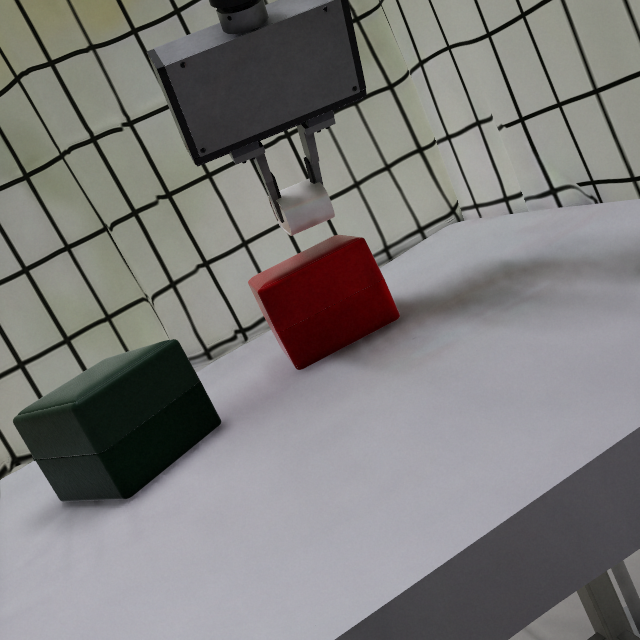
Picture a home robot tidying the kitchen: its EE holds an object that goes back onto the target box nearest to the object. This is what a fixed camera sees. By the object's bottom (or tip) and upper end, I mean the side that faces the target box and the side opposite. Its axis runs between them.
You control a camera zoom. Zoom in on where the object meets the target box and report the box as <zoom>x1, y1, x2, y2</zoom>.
<zoom>190, 100, 410, 320</zoom>
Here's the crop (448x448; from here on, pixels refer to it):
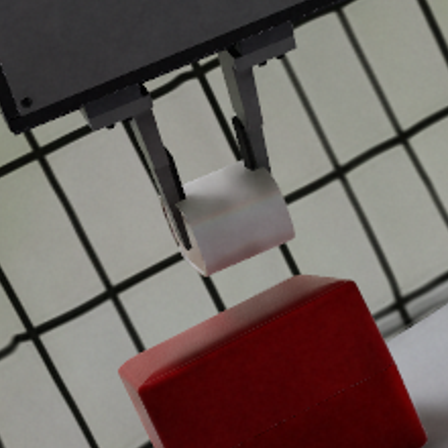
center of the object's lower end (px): (239, 252)
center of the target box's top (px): (224, 320)
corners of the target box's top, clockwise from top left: (130, 355), (290, 275), (331, 280), (149, 372)
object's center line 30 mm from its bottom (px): (215, 191)
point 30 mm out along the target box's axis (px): (195, 259)
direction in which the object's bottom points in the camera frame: [0.34, 0.87, 0.35]
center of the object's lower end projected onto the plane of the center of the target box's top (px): (260, 297)

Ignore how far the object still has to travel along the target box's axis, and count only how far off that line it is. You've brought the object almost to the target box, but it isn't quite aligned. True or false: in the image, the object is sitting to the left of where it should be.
False

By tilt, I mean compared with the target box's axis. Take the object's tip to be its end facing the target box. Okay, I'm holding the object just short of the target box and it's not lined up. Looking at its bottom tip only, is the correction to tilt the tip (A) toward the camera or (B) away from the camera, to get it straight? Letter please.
A

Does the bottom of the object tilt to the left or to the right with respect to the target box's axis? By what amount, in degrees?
left, 5°
